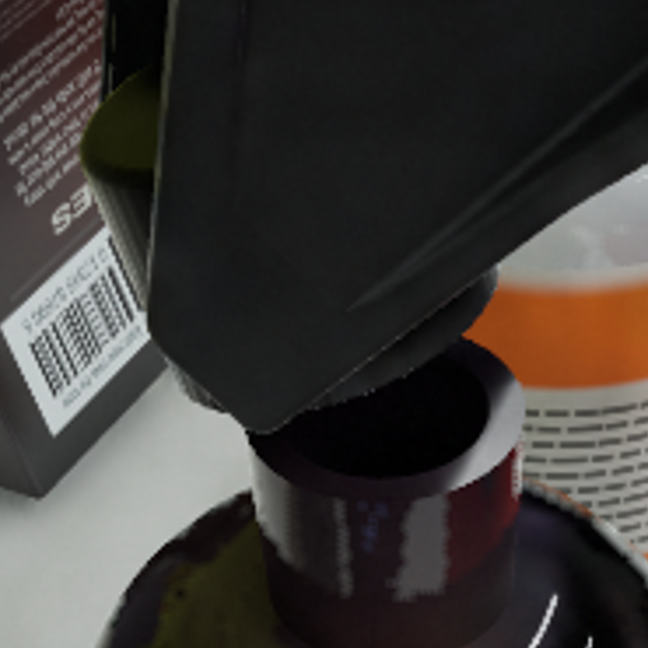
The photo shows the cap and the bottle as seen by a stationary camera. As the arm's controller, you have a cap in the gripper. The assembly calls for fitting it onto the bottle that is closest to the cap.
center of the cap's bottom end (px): (337, 318)
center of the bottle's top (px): (384, 408)
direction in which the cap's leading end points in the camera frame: [0.28, 0.76, 0.58]
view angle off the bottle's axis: 51 deg
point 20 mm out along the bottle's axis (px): (374, 194)
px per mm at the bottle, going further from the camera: 8.1
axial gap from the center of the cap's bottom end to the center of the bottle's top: 6.7 mm
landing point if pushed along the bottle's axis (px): (342, 386)
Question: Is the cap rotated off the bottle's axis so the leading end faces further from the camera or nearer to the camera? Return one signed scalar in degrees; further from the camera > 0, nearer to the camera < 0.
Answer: -9
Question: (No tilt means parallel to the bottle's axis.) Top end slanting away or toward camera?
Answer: away
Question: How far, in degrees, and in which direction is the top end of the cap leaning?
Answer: 17° to the left
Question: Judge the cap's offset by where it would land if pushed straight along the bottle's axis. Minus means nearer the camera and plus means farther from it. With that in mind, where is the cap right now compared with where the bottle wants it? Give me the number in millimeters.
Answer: +3.0 mm
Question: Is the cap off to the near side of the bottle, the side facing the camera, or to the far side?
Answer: far
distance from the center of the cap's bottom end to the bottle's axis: 4.5 mm
